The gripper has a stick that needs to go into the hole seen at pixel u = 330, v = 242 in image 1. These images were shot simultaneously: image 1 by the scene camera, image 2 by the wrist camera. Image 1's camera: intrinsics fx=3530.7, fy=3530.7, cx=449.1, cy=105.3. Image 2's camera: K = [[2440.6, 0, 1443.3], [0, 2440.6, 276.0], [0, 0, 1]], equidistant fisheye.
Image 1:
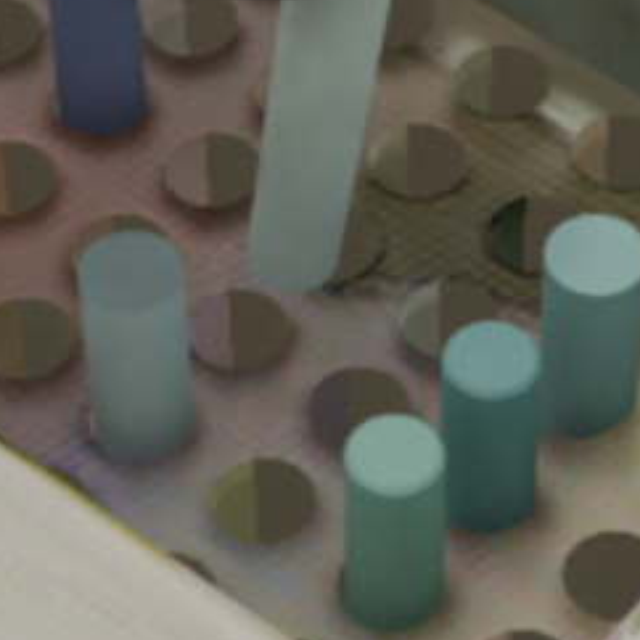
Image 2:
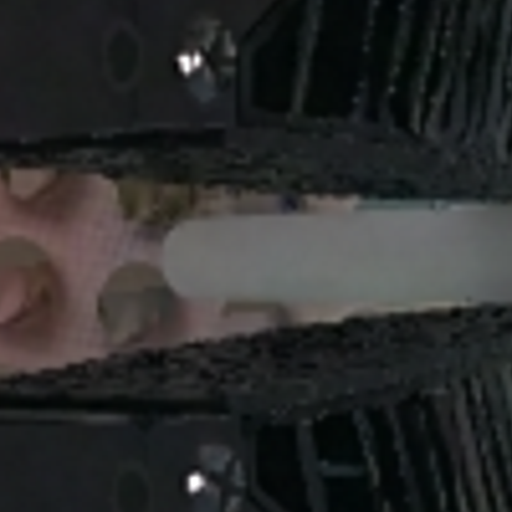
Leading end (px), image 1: (292, 256)
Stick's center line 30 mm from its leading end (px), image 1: (327, 53)
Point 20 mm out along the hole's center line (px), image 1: (326, 90)
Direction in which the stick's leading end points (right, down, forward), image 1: [-0.13, 0.57, 0.81]
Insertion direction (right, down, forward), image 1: [-0.01, 0.67, 0.74]
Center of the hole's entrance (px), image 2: (155, 183)
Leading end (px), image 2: (191, 258)
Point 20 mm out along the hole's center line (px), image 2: (237, 165)
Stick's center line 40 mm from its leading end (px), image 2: (440, 255)
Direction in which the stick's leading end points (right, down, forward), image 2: [-0.89, 0.00, 0.46]
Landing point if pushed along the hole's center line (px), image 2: (164, 263)
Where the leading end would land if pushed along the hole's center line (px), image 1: (293, 307)
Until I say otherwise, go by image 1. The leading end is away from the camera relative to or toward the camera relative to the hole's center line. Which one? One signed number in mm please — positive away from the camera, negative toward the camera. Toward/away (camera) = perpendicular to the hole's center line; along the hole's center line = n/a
-7.2
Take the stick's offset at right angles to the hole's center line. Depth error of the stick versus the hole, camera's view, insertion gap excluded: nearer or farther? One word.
nearer
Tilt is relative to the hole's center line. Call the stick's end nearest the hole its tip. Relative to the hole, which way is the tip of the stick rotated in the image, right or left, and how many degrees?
Left, 6.3 degrees
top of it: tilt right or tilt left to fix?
left
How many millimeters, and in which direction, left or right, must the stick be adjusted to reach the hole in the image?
3.3 mm, right
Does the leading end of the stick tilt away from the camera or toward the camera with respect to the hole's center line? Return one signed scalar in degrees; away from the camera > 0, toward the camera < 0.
7.4
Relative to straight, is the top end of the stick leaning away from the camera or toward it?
It leans 7.4 degrees toward the camera.
